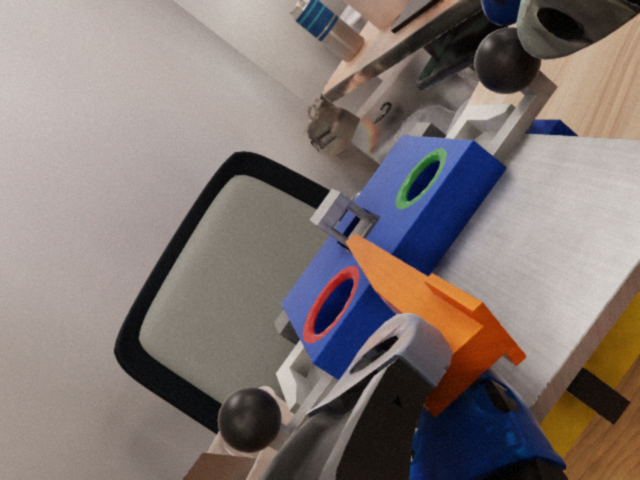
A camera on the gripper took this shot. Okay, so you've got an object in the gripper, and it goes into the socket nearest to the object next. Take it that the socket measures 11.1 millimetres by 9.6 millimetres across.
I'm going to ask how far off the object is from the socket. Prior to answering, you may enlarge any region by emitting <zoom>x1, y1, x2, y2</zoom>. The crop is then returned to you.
<zoom>270, 170, 390, 290</zoom>
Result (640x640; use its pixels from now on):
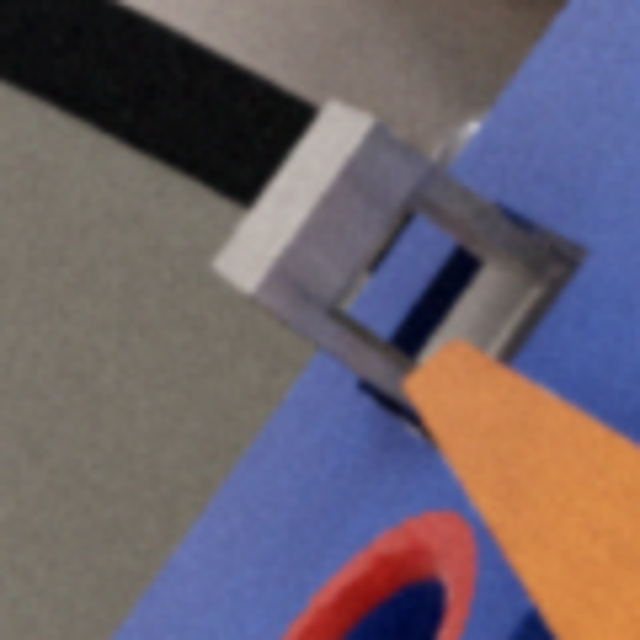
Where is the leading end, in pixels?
(463, 403)
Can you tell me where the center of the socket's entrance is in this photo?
(437, 299)
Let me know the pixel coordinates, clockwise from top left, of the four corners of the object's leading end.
(396, 386), (454, 333), (529, 421), (471, 473)
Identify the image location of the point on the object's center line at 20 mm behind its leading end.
(550, 461)
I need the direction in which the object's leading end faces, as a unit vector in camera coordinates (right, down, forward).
[-0.21, -0.17, 0.96]
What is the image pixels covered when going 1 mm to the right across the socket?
13.1
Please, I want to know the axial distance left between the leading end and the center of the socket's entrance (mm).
26.5
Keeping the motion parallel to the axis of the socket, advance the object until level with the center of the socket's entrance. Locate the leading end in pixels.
(369, 334)
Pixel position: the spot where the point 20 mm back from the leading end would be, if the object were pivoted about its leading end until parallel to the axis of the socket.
(549, 467)
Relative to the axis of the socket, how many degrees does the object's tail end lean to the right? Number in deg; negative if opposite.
0
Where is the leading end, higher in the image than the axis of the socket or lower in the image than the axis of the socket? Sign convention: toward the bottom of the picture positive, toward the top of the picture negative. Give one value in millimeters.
2.4
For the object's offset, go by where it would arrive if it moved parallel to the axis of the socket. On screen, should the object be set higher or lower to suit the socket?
higher
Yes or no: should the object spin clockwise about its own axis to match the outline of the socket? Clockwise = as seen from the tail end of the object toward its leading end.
no
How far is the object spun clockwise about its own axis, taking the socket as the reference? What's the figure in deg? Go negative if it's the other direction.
13
